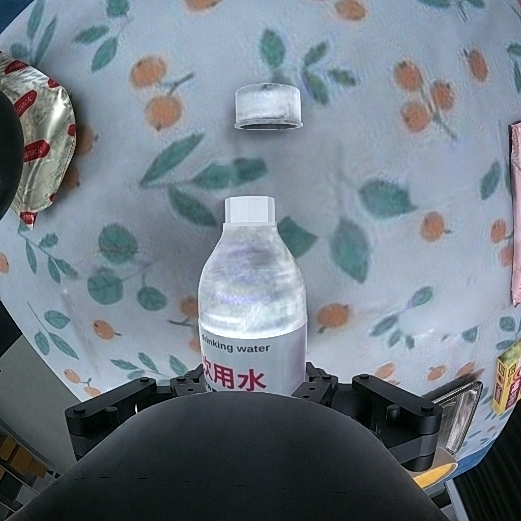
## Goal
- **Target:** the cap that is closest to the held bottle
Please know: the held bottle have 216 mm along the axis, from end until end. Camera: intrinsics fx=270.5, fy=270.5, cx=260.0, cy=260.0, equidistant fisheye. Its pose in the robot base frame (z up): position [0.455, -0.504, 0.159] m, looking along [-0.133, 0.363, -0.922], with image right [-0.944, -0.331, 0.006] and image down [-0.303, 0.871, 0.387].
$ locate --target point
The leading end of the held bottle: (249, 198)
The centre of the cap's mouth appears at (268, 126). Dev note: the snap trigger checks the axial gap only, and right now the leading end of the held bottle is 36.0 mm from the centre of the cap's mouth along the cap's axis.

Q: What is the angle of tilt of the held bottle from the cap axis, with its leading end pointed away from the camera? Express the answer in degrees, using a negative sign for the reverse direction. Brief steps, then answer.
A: If it were straight, the held bottle would be seen about 99° from end-on
It's seen about 85° from end-on
Its back end leans 99 - 85 = 14° toward the camera, so its leading end points away from the camera
So: 14
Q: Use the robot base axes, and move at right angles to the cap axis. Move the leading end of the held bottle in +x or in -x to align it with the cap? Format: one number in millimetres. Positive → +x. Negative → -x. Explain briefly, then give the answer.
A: Move right ≈ 10.1 mm, along [-0.94, -0.35, 0.00]
Move away from the camera ≈ -8.9 mm, along [0.00, 0.01, -1.00]
x: 10.1 × -0.94 + -8.9 × 0.0 = -9.5 mm
So: -9.5
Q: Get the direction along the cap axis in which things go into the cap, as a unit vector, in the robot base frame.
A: [0.35, -0.94, -0.01]
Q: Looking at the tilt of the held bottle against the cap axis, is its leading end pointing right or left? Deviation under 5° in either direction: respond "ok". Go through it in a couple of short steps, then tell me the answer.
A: Leading end at (249, 198)
50 mm back along its center line: (252, 293)
If it were straight, that would be at (252, 285)
The difference has a component of 0.1 px right
At about 1.8 px/mm, that's 0.1 / 1.8 = 0.1 mm
Its back end leans asin(0.1 / 50) = 0° that way
So: ok
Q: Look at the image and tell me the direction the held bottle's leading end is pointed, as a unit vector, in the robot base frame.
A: [0.34, -0.90, -0.26]
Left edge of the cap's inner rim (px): (239, 127)
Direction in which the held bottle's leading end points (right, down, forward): [-0.02, -0.99, -0.14]
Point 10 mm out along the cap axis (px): (268, 147)
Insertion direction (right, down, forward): [-0.02, -0.93, -0.38]
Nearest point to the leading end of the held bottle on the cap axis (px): (269, 200)
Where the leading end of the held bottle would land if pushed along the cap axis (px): (247, 128)
